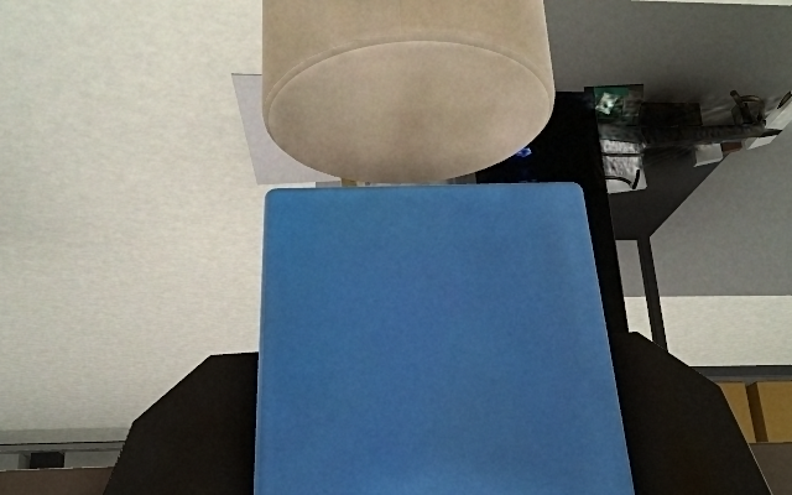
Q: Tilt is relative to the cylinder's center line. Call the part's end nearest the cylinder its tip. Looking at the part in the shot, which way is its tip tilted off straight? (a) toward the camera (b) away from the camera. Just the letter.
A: b
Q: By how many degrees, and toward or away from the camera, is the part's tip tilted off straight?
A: 8 degrees, away from the camera.
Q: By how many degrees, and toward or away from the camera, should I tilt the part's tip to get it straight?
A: 8 degrees, toward the camera.
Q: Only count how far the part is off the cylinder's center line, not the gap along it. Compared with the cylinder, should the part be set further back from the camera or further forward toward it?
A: Further forward
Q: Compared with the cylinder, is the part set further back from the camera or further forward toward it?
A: Further back
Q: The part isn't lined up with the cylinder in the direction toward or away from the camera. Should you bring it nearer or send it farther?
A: Nearer
